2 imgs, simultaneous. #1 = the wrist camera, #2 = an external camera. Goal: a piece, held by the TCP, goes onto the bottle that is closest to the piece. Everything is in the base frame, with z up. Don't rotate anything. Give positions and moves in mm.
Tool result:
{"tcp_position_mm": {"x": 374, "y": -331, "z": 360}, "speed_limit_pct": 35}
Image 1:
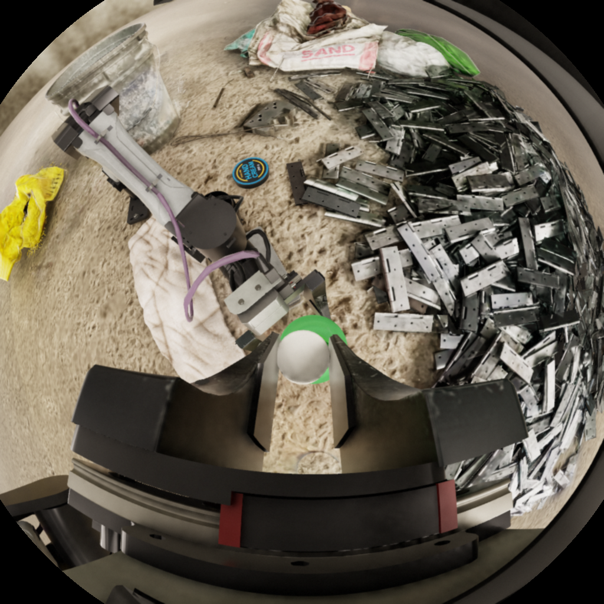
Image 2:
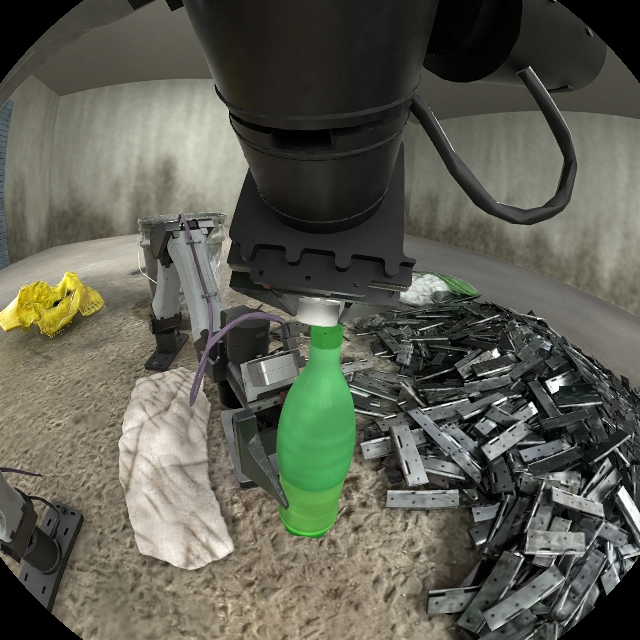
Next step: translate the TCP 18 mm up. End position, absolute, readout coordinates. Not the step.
{"x": 374, "y": -331, "z": 378}
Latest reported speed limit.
35%
